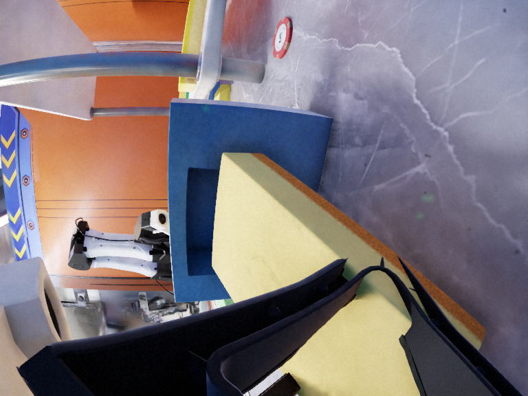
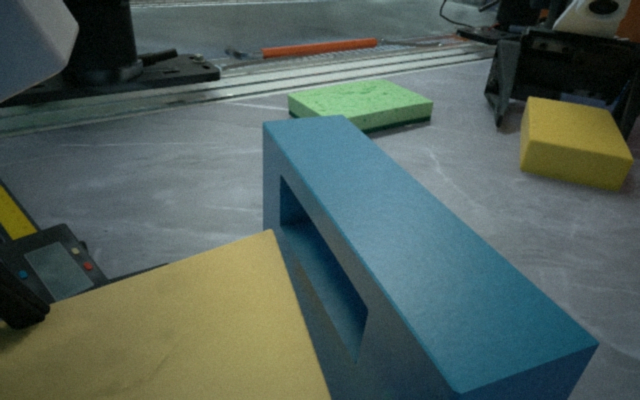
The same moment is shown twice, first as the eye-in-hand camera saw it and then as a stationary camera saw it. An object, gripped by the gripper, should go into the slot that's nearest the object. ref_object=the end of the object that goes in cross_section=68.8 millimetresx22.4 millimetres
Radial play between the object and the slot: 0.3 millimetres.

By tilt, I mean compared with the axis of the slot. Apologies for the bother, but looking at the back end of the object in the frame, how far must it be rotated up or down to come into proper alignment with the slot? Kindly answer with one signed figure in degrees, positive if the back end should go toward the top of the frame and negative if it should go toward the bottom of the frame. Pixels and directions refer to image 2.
+7°
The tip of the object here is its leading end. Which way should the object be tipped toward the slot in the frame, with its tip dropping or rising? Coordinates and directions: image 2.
dropping
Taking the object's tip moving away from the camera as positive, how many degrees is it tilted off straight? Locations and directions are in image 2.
-14°
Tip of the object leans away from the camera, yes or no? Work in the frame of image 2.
No
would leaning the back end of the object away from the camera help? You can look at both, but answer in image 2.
no
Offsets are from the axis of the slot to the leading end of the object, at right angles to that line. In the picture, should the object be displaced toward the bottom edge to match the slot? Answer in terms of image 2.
No
